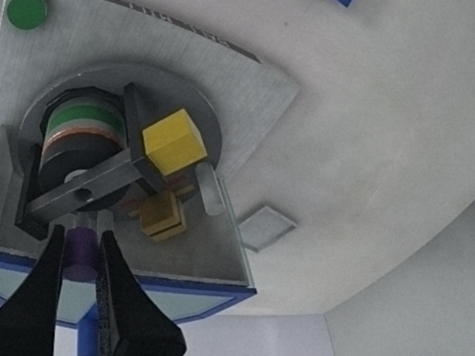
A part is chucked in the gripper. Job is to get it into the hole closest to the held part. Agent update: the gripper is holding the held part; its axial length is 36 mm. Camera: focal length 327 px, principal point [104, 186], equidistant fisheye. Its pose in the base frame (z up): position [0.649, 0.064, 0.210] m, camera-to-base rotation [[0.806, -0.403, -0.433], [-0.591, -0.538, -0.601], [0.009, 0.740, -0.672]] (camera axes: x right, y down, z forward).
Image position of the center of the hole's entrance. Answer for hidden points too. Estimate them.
[83, 195]
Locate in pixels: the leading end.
[82, 215]
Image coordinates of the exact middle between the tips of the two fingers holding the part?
[81, 244]
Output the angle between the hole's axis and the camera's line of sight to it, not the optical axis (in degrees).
49°
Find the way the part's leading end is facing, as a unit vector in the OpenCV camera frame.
[-0.01, -0.70, 0.71]
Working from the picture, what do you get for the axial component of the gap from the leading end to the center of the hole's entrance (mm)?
10 mm
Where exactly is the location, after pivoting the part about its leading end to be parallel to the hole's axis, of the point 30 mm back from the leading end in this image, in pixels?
[80, 265]
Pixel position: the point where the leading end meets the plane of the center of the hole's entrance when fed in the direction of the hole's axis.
[83, 200]
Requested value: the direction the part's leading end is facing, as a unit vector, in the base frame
[-0.04, -0.05, -1.00]
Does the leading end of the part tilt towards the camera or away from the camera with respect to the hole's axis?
away
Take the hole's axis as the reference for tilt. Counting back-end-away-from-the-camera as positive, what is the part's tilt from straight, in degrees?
-3 degrees
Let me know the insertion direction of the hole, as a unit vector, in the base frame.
[0.00, 0.00, -1.00]
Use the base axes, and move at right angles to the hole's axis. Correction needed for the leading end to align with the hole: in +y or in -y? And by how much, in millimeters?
+y, 3 mm
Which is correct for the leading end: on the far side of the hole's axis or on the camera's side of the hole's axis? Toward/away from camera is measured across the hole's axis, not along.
far side
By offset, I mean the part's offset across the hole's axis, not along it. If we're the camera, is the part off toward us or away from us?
away from us
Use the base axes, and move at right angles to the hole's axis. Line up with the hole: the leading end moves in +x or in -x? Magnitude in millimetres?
+x, 3 mm
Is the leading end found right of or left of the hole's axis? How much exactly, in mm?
0 mm
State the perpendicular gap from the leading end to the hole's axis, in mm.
4 mm
